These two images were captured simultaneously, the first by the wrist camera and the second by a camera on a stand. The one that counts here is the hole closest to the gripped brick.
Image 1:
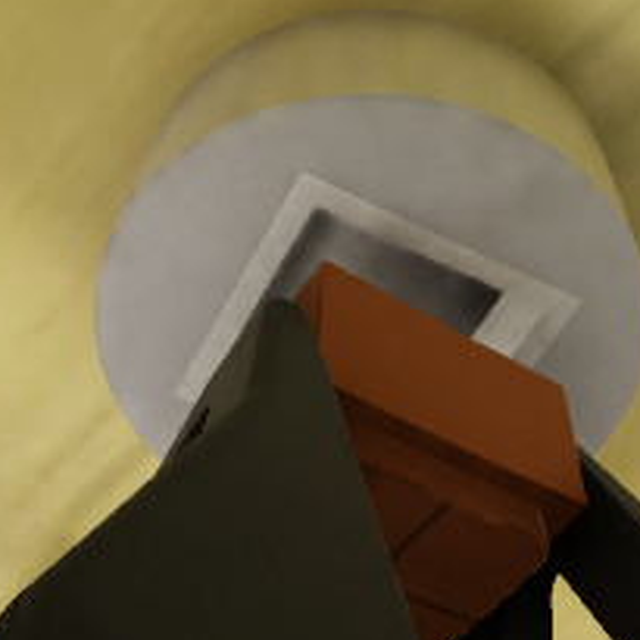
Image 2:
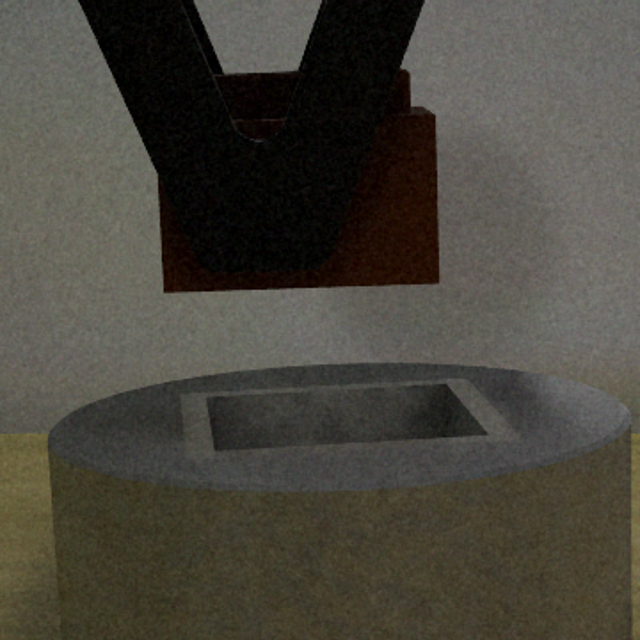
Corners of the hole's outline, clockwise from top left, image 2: (205, 397), (446, 383), (489, 435), (214, 451)

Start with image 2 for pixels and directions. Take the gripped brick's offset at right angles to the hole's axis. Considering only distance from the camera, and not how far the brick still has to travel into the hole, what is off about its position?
It is too close to the camera

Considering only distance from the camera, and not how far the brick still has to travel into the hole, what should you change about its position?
Move it farther from the camera
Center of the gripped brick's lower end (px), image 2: (303, 272)
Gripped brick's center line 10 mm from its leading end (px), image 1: (368, 480)
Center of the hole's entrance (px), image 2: (338, 415)
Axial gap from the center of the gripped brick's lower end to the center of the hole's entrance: 18.7 mm
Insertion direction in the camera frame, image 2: [0.04, 0.98, 0.21]
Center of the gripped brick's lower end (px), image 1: (368, 420)
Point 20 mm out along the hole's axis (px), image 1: (369, 456)

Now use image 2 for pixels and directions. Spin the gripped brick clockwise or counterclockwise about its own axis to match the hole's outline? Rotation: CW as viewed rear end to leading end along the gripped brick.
Counterclockwise
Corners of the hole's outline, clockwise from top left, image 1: (315, 205), (546, 309), (420, 476), (206, 388)
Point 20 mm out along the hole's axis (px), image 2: (332, 257)
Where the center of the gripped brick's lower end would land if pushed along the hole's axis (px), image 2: (310, 420)
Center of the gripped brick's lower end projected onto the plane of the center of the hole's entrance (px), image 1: (370, 325)

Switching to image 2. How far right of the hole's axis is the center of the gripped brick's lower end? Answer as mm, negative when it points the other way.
-3.7

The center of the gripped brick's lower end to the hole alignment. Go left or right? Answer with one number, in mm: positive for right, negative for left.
3.7
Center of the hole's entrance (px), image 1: (371, 353)

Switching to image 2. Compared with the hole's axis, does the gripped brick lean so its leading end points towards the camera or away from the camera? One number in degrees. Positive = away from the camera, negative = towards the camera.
-0.9
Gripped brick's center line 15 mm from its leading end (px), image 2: (299, 149)

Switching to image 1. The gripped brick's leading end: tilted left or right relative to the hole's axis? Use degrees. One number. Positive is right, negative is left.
-0.7

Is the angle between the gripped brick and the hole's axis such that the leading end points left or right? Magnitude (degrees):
0.7° left
